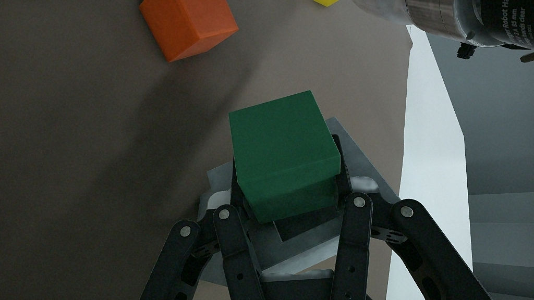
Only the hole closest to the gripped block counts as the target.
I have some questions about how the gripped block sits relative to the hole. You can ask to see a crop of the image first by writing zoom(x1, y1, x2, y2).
zoom(200, 80, 420, 300)
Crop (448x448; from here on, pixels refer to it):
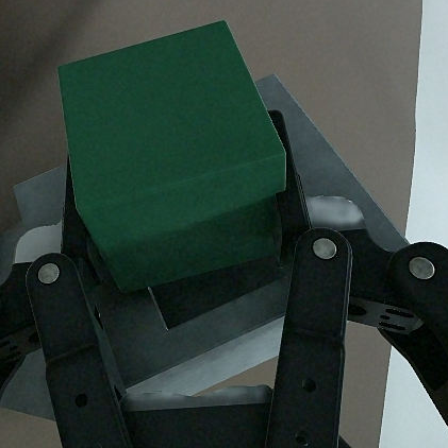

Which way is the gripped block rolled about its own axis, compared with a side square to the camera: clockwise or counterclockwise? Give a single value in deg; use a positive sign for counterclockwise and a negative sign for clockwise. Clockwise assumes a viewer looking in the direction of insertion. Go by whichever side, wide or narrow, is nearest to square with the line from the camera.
1.5

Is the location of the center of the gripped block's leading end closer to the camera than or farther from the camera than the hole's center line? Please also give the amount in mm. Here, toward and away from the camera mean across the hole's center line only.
6.9 mm farther

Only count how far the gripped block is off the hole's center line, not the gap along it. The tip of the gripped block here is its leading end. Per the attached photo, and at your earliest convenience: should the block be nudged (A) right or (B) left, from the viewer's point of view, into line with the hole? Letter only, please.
A

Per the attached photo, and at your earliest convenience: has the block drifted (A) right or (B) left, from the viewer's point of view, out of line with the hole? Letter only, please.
B

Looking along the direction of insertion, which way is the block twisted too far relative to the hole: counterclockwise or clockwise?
clockwise

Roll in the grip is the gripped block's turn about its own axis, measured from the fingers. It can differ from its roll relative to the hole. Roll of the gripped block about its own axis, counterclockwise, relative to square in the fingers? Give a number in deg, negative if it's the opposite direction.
9.2

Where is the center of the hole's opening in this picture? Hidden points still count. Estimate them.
[209, 222]

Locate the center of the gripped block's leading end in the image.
[183, 204]

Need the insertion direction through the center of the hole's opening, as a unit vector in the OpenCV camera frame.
[0.21, 0.59, 0.78]

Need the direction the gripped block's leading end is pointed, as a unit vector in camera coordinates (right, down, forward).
[0.19, 0.60, 0.77]

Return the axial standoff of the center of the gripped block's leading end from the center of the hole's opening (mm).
2.1

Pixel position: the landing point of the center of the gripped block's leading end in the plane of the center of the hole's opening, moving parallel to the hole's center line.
[184, 208]
